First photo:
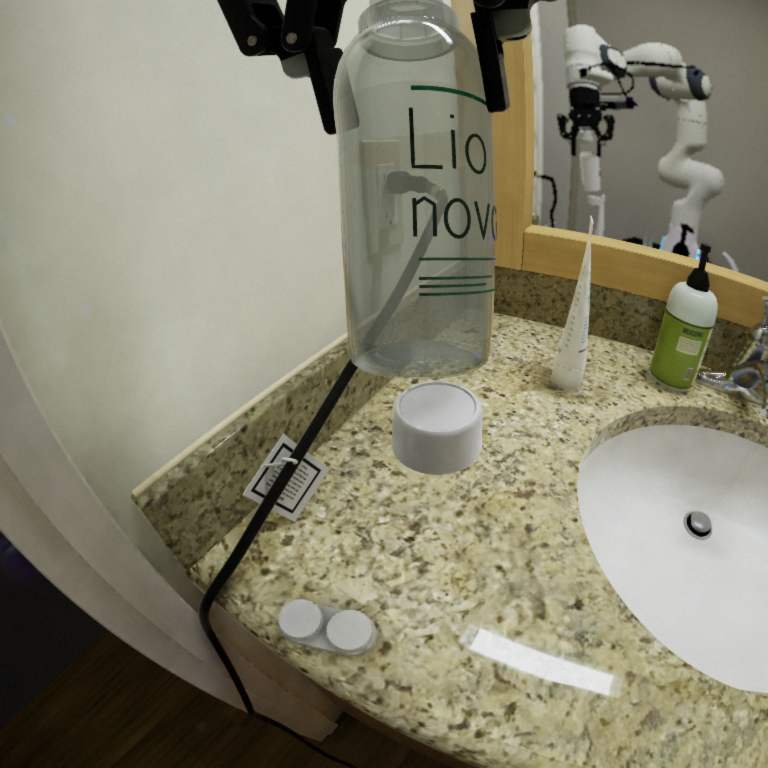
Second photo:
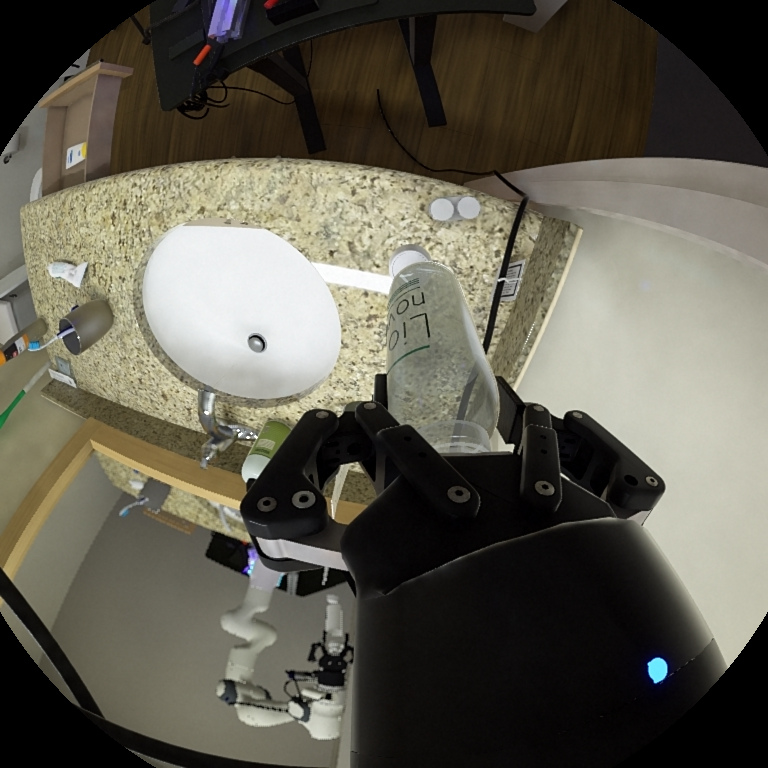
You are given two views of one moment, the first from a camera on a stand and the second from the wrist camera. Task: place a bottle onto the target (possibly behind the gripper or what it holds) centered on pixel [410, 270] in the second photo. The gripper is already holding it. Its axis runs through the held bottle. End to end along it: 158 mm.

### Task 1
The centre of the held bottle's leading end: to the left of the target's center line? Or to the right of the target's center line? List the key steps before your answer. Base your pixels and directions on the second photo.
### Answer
Leading end at (424, 291), target at (410, 270)
Gap along the axis ≈ 9.4 mm
Pushed straight on, it lands at (424, 288)
Its miss has a component of 12.2 px right
Scale that way ≈ 1.26 px/mm
Offset = 12.2 / 1.26 = 9.7 mm
=> right

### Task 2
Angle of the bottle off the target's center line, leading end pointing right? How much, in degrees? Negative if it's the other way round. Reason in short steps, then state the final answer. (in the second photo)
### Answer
Leading end at (424, 291)
50 mm back along its center line: (431, 332)
If it were straight, that would be at (427, 315)
The difference has a component of 3.0 px right
At about 1.56 px/mm, that's 3.0 / 1.56 = 1.9 mm
Its tail end leans asin(1.9 / 50) = 2° that way, so its leading end points left
=> -2

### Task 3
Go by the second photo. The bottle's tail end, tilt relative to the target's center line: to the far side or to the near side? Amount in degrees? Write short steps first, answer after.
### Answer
If it were straight, the bottle would be seen about 17° from end-on
It's seen about 32° from end-on
Its tail end leans 32 - 17 = 15° to the far side, so its leading end points to the near side
=> far side, 15°

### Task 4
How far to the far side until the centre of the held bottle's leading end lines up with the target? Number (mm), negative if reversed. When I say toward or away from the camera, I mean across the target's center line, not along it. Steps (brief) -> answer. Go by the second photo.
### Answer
The second photo: leading end at (424, 291), target at (410, 270)
The first photo: leading end at (419, 359), target at (437, 403)
Let g be the gap along the axis, d the offset away from the second photo's camera, and s the offset to the right in the second photo
s ≈ 9.7 mm
In the second photo it looks 16.7 mm out along the axis: 0.23 g + 0.97 d - 0.08 s = 16.7
In the first photo it looks 17.7 mm out along the axis: 0.8 g + 0.6 d + 0.08 s = 17.7
Solving: g = 9.3 mm, d = 15.8 mm
=> -15.8

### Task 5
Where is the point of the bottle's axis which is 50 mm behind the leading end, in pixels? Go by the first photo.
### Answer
(417, 231)

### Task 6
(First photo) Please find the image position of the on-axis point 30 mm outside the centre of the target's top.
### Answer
(438, 331)

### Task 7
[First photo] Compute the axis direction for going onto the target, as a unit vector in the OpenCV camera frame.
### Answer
[0.06, 0.83, 0.56]

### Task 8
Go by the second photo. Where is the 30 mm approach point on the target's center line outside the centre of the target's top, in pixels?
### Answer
(410, 279)

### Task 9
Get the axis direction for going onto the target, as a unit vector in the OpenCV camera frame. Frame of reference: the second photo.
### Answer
[0.08, -0.57, 0.82]

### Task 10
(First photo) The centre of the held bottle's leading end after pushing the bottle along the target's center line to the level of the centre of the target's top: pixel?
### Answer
(419, 378)
